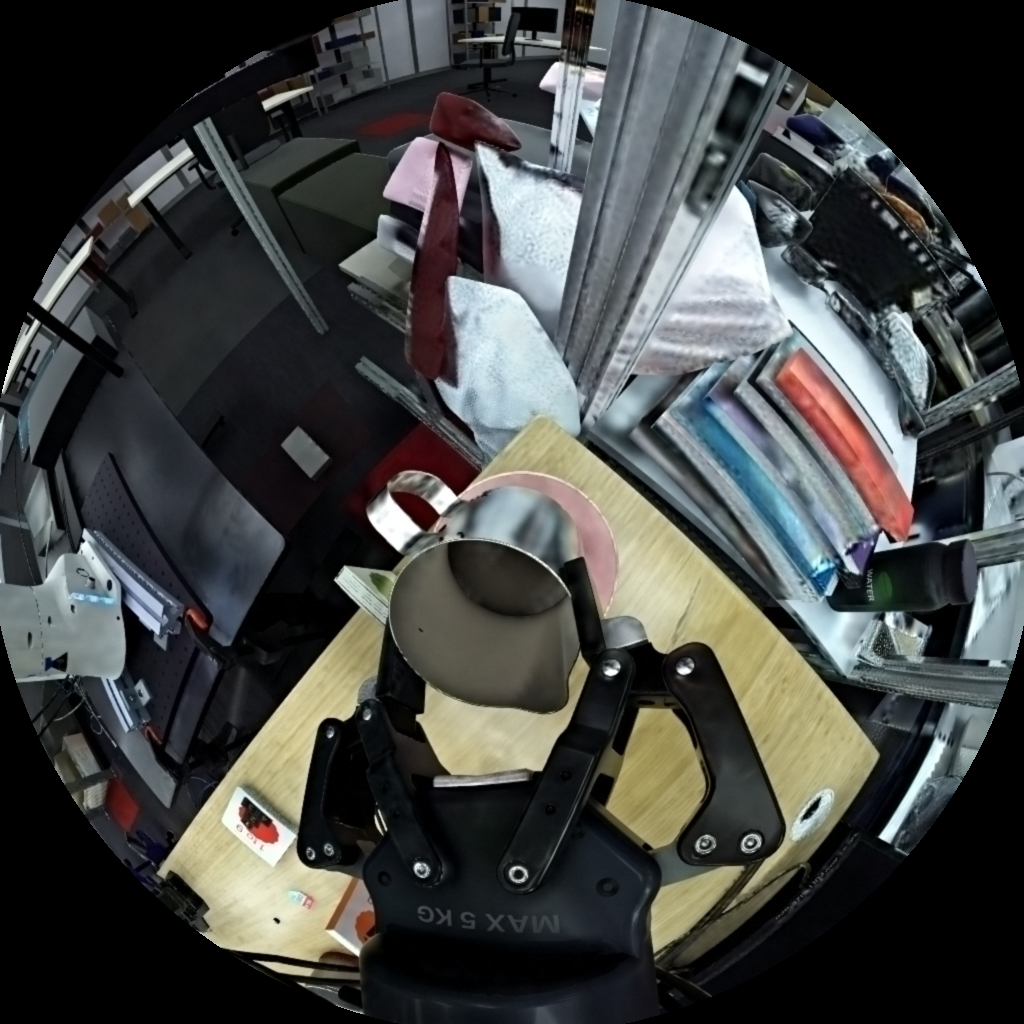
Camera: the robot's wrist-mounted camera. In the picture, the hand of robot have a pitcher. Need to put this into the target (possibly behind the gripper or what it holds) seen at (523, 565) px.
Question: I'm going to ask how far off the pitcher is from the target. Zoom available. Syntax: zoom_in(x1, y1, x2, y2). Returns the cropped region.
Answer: zoom_in(340, 430, 760, 850)
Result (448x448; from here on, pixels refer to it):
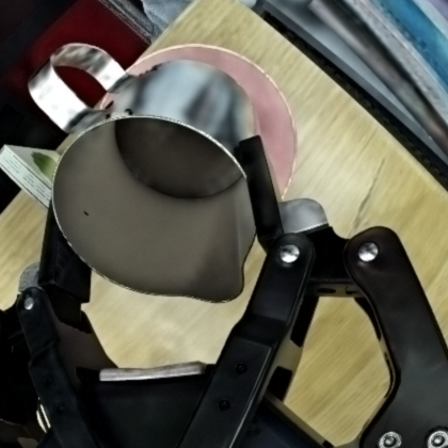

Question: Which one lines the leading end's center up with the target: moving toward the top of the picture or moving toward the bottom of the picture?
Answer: Down
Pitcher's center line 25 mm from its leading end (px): [177, 151]
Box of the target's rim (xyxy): [95, 46, 294, 245]

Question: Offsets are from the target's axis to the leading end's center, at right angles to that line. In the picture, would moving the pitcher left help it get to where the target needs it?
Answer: No

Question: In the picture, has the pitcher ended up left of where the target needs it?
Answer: Yes

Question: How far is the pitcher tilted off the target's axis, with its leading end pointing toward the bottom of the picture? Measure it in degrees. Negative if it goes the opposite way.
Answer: -23.3
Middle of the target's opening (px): [196, 144]
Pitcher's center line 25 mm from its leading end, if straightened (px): [186, 129]

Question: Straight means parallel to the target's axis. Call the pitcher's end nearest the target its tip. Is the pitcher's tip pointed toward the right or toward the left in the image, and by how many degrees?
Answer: Toward the right, 9.3°
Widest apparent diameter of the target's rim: 200 px
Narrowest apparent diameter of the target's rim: 197 px
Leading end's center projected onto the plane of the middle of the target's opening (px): [183, 137]
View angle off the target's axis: 4.3°
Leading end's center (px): [184, 133]
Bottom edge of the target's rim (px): [196, 245]
